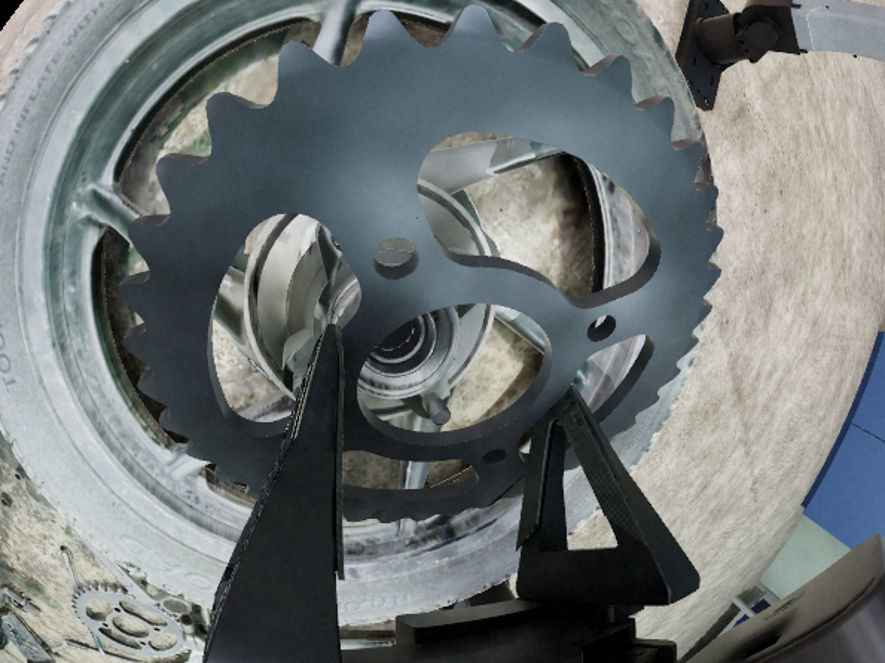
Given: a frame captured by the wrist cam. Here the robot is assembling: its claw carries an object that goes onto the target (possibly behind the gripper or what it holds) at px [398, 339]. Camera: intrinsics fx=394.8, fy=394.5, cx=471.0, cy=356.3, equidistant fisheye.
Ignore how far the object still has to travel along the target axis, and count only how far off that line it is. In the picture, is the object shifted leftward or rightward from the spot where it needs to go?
It's shifted rightward.
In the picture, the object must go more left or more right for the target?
More left
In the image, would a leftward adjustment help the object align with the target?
Yes
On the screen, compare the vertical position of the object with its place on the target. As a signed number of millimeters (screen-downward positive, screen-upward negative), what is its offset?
-4 mm
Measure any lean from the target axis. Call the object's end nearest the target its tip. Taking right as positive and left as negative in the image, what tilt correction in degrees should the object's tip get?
-6°
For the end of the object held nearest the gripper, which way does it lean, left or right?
left
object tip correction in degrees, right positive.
-6
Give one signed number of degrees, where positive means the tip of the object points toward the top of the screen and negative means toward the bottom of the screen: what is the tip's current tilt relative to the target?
21
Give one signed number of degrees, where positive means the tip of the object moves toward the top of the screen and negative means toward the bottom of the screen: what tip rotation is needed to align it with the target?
-21
